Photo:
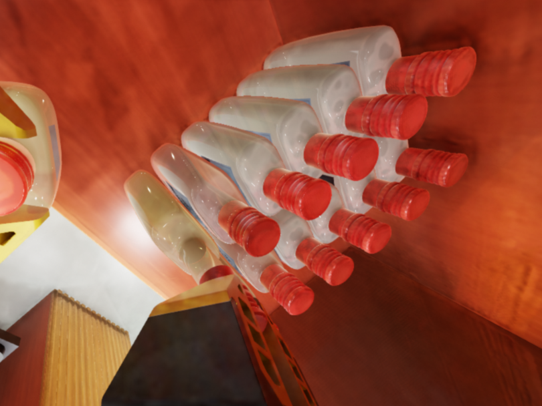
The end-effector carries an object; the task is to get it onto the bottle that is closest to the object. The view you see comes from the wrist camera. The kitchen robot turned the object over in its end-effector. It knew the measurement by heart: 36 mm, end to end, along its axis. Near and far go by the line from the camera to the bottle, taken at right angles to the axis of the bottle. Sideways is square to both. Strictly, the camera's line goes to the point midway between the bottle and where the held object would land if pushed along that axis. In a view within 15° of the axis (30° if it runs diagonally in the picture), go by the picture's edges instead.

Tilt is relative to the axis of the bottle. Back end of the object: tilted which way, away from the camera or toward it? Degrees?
Away from the camera, 5°
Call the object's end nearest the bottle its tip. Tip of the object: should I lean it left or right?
Left.
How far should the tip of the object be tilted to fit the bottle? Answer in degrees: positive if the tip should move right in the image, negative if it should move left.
-5°
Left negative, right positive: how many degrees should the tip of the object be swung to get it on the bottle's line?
-5°
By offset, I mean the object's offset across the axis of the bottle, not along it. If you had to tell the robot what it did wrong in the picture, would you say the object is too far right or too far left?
I'd say it's too far right.
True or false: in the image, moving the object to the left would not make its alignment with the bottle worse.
True
